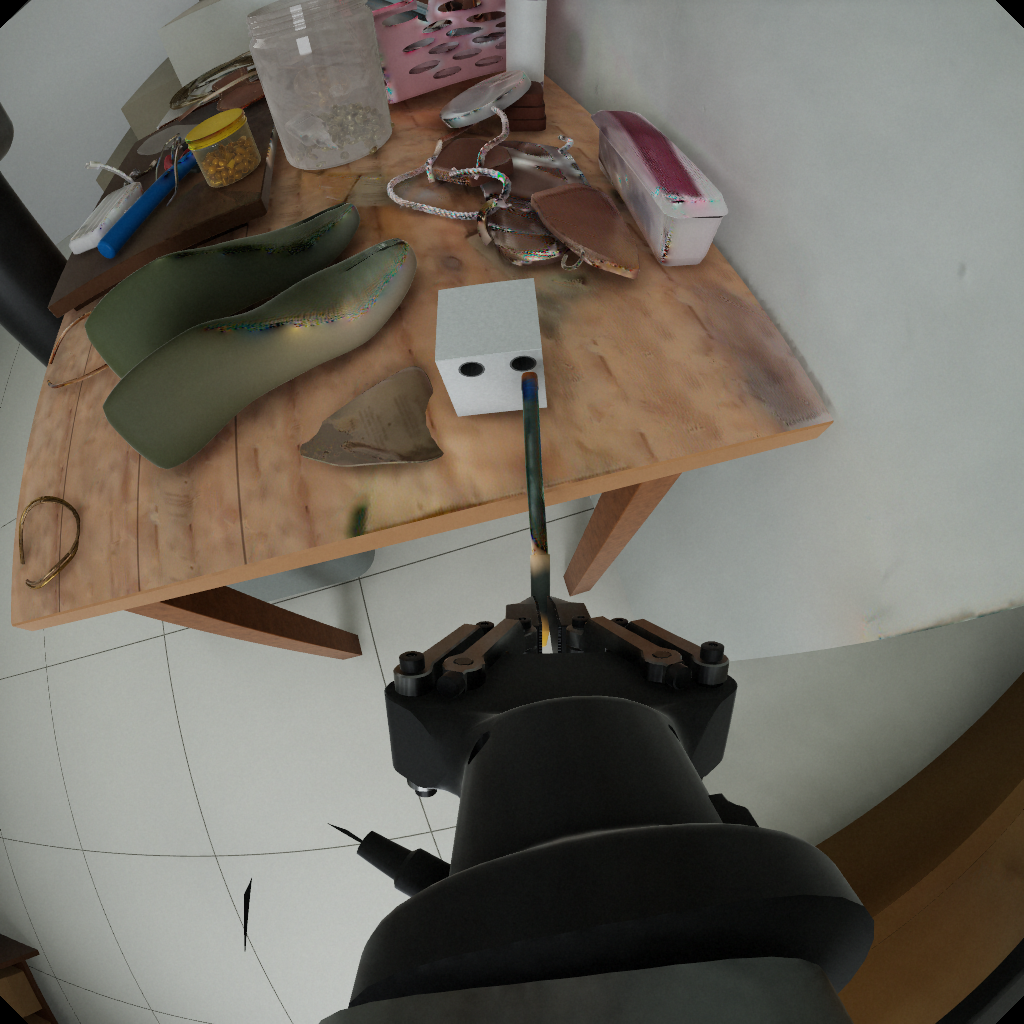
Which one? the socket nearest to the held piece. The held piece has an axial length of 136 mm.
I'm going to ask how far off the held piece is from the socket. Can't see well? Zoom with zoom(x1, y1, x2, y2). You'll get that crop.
zoom(490, 330, 610, 450)
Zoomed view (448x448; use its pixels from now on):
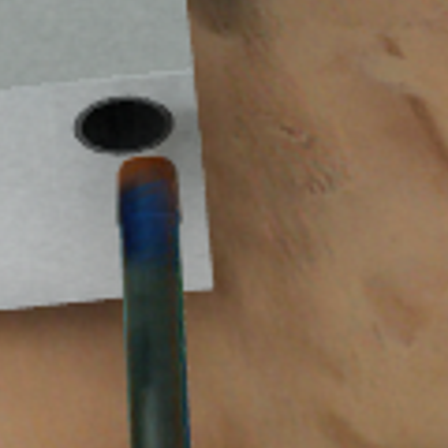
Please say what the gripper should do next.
Tilt the held piece's rear end 15° towards the camera, pivoting on its leading end. Shift the held piece 2.8 mm left and 1.7 mm away from the camera. Then slide it straight in.
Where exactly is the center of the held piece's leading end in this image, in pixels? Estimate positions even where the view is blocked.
(146, 160)
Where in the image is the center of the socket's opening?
(123, 126)
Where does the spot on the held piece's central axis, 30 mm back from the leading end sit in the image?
(157, 372)
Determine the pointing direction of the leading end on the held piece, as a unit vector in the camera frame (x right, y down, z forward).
[-0.04, -1.00, 0.08]
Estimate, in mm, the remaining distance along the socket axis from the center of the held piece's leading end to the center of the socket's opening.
7.6 mm
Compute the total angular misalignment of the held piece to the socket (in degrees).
15°
